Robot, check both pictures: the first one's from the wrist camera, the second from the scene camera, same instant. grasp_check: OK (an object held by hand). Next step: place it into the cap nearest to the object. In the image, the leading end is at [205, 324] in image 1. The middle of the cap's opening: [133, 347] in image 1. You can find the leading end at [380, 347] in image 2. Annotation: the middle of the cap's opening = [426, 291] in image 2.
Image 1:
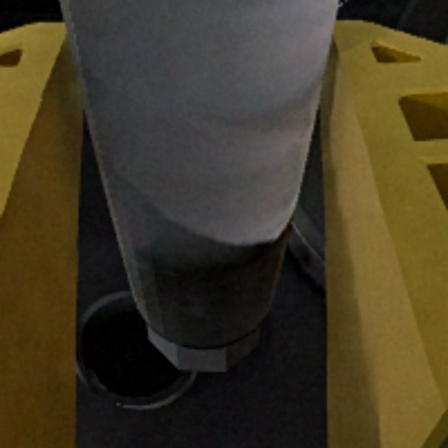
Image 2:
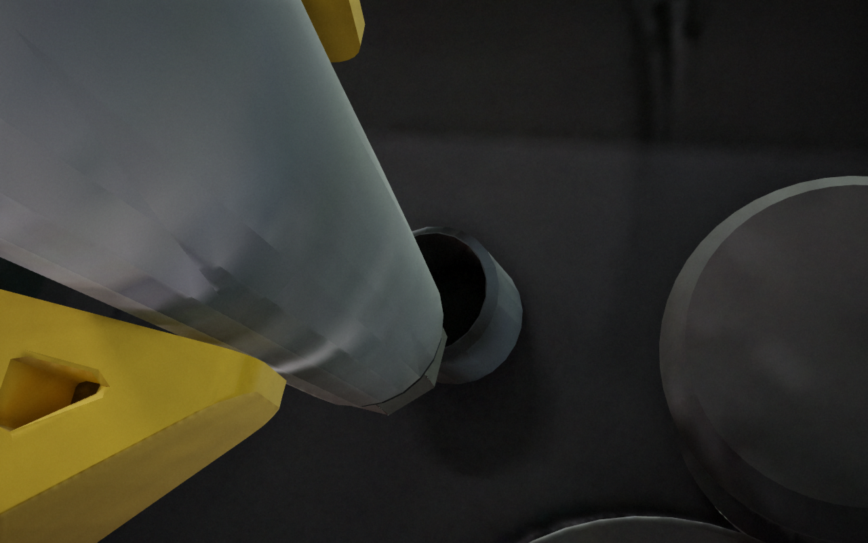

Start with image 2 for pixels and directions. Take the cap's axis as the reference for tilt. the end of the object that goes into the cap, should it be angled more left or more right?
right

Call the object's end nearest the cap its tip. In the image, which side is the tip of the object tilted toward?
Left

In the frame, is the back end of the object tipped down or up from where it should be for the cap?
down

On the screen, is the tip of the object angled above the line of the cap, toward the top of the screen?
Yes

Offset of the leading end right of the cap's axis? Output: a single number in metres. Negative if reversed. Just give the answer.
-0.0004

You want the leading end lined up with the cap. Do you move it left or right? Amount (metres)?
0.0004 m right

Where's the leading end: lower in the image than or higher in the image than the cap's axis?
Lower

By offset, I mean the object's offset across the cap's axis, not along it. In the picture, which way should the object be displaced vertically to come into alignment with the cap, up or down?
Up

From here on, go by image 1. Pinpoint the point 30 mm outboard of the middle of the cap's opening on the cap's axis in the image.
[117, 329]

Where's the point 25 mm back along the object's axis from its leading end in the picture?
[203, 269]

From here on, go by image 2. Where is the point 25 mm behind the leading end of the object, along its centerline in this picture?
[348, 309]

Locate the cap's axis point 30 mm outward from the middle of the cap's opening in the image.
[357, 233]

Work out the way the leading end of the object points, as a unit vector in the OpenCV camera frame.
[0.11, 0.27, 0.96]

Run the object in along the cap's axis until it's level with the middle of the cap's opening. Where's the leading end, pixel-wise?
[424, 374]

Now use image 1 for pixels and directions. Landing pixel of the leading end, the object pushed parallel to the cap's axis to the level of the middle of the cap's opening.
[206, 336]

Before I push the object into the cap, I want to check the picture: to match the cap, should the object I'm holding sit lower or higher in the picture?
lower

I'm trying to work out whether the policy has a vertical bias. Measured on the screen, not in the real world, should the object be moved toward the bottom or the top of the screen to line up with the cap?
Bottom

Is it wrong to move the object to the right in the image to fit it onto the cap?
Yes
